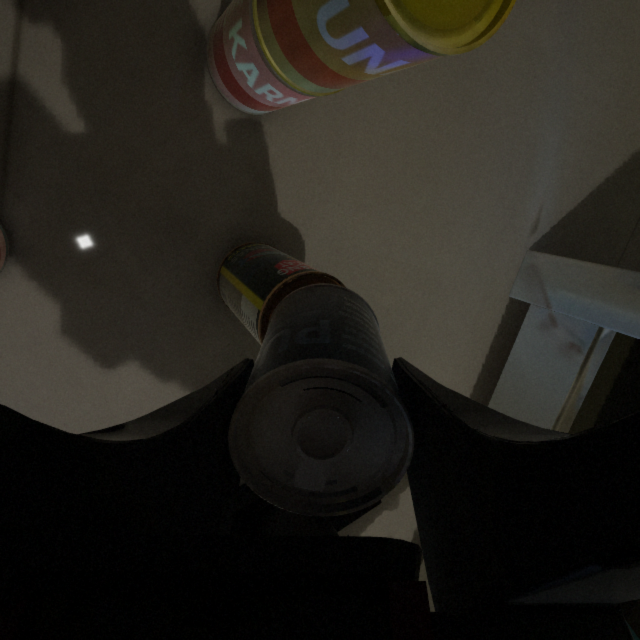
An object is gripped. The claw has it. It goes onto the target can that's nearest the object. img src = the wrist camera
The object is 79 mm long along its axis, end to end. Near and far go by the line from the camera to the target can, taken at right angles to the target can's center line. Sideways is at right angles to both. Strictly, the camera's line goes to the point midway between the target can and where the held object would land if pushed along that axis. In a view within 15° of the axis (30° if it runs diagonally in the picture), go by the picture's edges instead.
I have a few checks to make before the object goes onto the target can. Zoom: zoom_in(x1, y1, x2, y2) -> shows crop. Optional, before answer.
zoom_in(210, 190, 540, 520)
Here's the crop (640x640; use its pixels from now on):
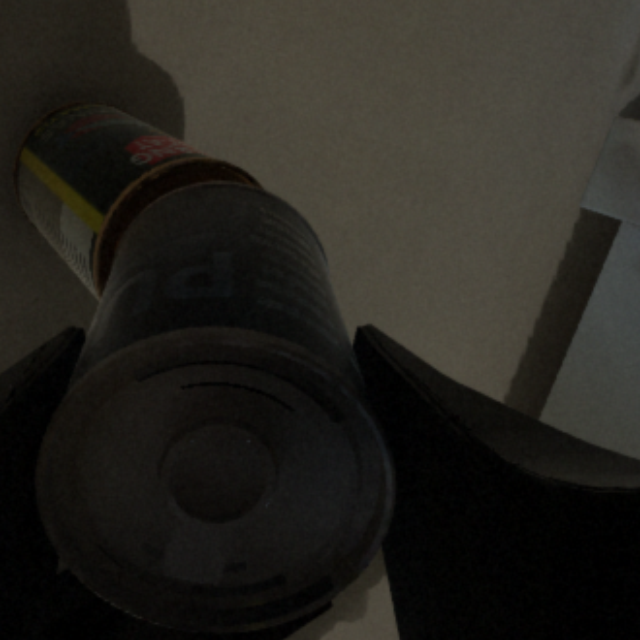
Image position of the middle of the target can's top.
[193, 258]
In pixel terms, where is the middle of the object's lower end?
[219, 286]
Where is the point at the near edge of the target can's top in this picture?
[121, 200]
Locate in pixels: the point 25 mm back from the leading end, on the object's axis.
[218, 331]
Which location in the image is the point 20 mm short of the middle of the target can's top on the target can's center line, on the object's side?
[229, 286]
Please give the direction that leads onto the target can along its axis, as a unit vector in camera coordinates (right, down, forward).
[-0.45, -0.33, 0.83]
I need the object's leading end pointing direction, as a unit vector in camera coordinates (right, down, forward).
[0.02, -0.35, 0.94]
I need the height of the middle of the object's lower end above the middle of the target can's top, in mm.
14.1
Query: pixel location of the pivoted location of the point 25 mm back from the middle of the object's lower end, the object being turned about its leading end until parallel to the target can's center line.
[272, 328]
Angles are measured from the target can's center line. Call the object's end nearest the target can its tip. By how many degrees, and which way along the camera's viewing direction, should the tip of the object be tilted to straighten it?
22° toward the camera
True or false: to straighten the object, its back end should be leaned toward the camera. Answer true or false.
false
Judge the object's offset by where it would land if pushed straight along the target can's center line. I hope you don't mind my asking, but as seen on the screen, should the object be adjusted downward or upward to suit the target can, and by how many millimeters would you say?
Upward, 1.3 mm
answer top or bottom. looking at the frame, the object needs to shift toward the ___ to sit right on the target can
top
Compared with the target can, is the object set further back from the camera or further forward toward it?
Further back
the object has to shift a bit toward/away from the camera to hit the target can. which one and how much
toward, 2.0 mm
